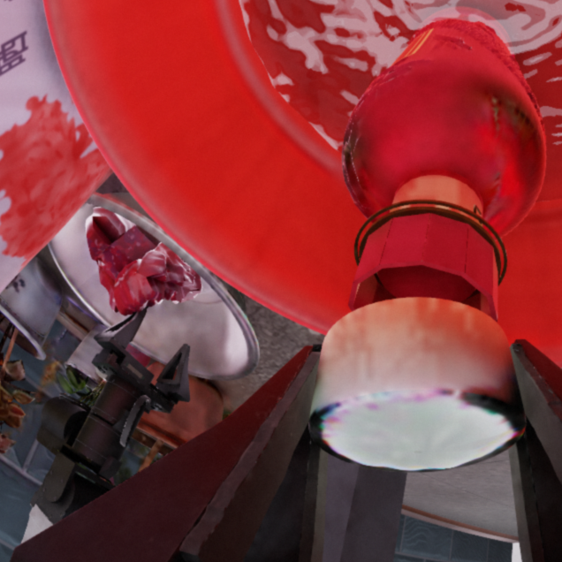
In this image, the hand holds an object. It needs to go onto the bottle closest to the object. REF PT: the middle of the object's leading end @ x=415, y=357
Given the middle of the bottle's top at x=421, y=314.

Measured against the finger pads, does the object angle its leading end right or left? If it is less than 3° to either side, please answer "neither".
neither

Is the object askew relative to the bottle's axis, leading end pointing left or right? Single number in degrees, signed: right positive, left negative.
-8.3

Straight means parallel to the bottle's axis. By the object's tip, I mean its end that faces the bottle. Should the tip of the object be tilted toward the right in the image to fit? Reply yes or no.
yes

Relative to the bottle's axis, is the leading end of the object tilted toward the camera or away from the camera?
Away

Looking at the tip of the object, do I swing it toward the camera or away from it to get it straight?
Toward

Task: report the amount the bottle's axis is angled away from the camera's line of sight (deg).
53.2°

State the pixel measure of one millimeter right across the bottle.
3.8

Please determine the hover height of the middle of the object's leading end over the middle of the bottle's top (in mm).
14 mm

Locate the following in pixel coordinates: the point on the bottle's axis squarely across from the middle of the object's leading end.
x=414, y=358

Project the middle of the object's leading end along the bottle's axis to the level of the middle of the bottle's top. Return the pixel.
x=422, y=313

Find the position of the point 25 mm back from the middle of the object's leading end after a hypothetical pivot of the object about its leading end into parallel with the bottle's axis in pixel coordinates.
x=399, y=453
